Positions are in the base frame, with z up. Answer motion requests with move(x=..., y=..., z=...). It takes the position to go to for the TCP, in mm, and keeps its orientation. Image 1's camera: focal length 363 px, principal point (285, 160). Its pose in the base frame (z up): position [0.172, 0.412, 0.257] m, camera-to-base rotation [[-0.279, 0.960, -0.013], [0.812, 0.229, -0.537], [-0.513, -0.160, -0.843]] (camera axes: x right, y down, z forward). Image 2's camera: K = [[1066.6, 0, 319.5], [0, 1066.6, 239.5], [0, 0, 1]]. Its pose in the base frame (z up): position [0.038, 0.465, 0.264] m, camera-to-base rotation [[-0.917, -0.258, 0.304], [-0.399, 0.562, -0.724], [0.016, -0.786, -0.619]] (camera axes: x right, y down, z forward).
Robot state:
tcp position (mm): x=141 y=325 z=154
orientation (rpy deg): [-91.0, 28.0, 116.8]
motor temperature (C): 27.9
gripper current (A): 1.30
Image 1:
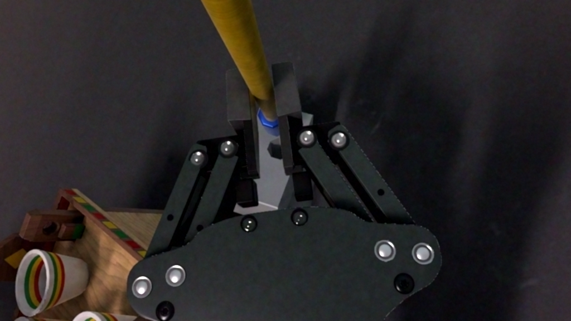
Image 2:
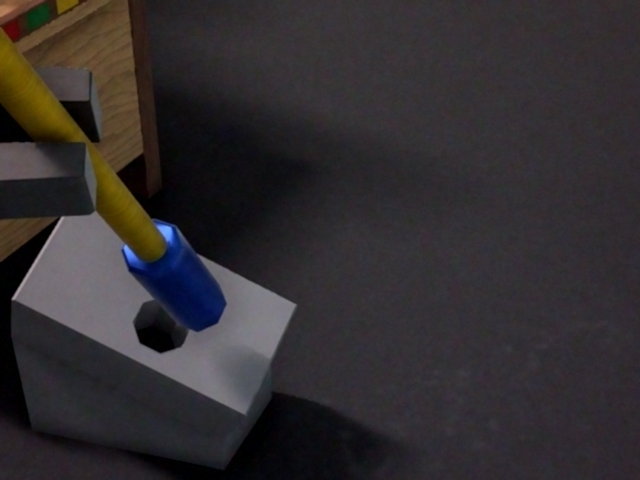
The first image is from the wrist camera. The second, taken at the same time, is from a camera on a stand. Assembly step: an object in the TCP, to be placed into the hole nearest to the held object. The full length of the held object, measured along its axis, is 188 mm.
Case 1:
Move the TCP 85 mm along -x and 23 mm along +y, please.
move(x=56, y=348, z=154)
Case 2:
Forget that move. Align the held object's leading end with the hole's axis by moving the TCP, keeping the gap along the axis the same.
move(x=147, y=330, z=155)
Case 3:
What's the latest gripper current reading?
1.30 A
